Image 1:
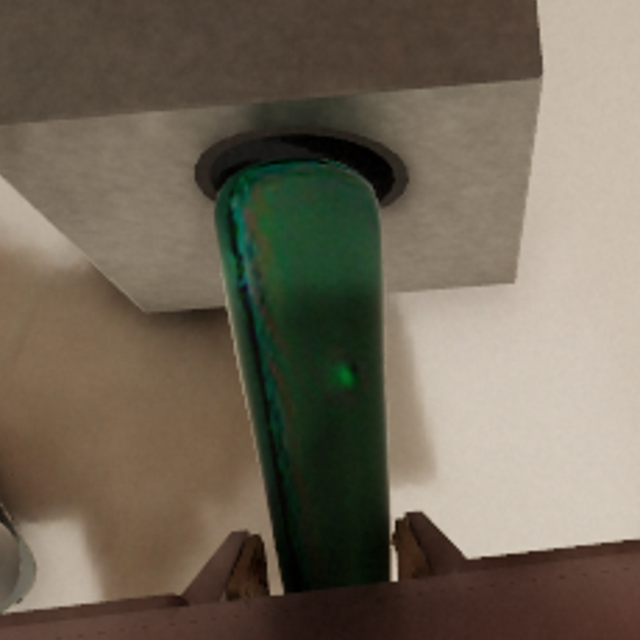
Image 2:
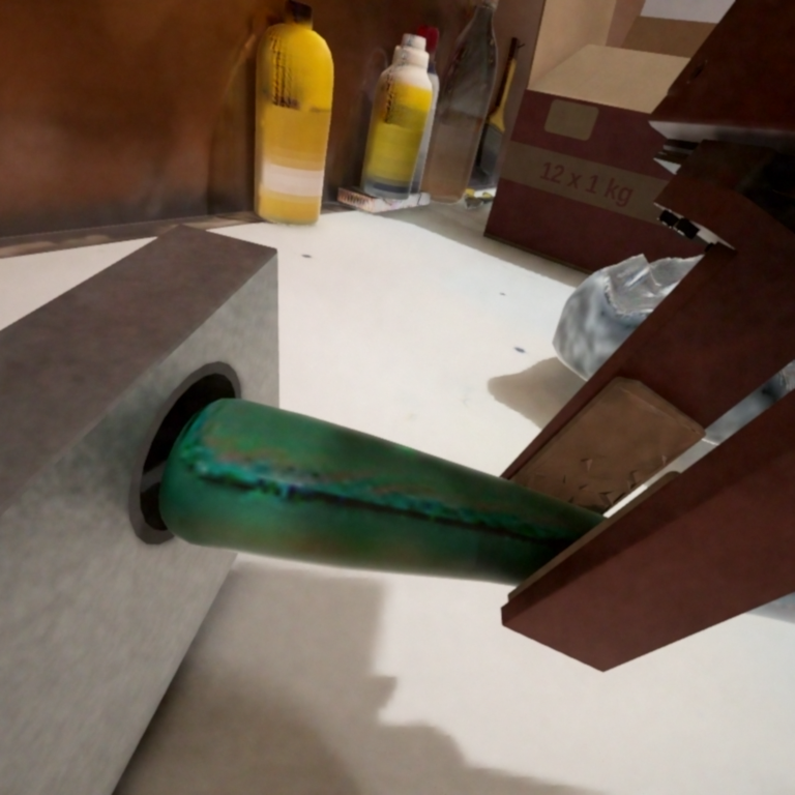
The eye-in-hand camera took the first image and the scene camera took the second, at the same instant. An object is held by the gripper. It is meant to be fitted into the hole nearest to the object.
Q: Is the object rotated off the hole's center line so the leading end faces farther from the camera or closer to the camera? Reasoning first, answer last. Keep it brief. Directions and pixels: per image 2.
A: If it were straight, the object would be seen about 66° from end-on
It's seen about 68° from end-on
Its back end leans 68 - 66 = 2° farther from the camera, so its leading end points closer to the camera
Answer: Closer
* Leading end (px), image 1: (295, 187)
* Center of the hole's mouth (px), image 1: (303, 180)
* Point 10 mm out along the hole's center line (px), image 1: (306, 228)
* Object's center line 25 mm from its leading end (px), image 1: (308, 308)
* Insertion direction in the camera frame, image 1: [-0.07, -0.98, 0.16]
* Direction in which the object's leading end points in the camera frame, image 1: [-0.13, -0.98, 0.16]
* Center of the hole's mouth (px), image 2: (196, 448)
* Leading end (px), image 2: (193, 461)
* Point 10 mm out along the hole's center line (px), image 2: (241, 460)
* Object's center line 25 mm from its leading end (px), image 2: (310, 487)
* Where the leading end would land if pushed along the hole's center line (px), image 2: (191, 460)
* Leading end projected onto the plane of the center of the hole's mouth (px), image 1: (295, 186)
